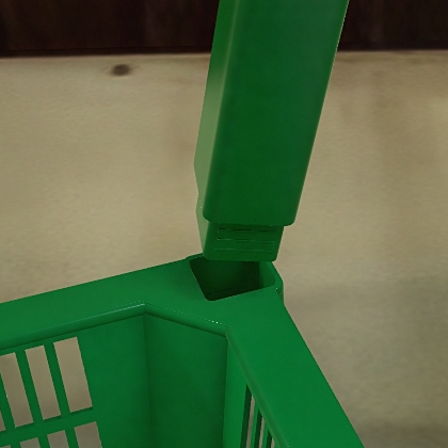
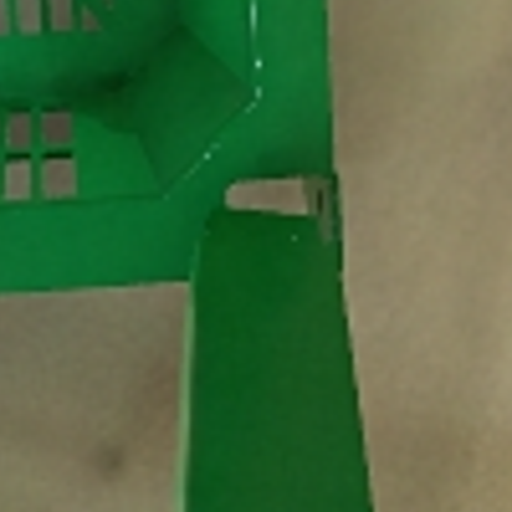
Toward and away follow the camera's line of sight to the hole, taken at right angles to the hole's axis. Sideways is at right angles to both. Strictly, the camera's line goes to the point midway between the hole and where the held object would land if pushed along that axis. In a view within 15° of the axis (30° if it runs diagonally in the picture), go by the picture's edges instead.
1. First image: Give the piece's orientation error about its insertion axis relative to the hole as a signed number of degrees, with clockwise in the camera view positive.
10°

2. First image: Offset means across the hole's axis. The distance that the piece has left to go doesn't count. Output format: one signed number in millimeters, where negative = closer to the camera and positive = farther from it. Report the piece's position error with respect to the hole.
-5

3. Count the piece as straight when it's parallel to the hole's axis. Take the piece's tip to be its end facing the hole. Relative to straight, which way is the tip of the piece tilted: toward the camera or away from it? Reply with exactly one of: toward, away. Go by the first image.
away

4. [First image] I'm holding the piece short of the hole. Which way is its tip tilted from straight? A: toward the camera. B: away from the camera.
B

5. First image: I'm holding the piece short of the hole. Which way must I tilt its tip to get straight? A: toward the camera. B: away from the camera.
A

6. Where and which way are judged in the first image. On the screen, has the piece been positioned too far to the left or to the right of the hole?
It has been positioned too far to the right.

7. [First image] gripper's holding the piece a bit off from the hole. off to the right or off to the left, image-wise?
to the right

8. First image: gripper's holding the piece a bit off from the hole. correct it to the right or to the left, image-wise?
to the left

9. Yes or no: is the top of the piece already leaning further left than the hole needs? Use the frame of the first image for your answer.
no

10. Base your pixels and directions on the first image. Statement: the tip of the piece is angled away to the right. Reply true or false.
false

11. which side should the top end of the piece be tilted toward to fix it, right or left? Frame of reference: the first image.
left
